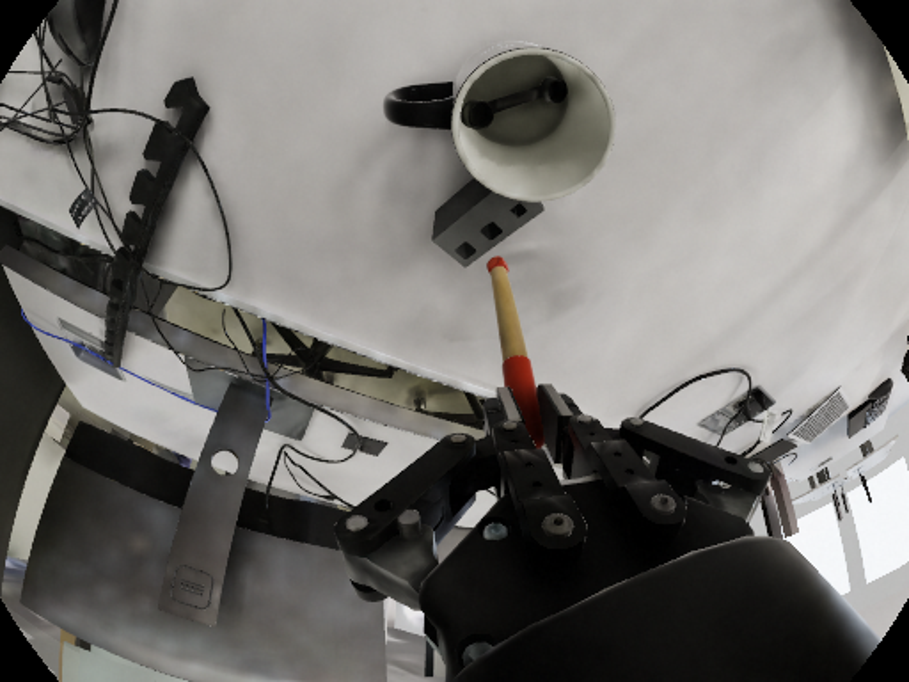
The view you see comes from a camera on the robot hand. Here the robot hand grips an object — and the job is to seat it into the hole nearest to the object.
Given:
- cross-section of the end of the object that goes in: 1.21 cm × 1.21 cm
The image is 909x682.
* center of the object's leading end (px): [496, 261]
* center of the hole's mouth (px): [491, 231]
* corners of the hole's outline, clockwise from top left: [478, 230], [492, 220], [503, 231], [490, 241]
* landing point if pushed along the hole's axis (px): [493, 239]
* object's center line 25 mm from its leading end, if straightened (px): [499, 285]

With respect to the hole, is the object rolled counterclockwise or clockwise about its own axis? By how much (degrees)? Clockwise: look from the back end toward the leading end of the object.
Can't tell exactly from this view: probably between 35° clockwise and 4° clockwise. A closer look or another angle would help.

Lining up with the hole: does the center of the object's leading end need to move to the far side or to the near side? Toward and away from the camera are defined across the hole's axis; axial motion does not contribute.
near side

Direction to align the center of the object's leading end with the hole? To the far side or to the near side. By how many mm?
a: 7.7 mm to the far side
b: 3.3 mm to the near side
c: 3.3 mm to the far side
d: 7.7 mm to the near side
d
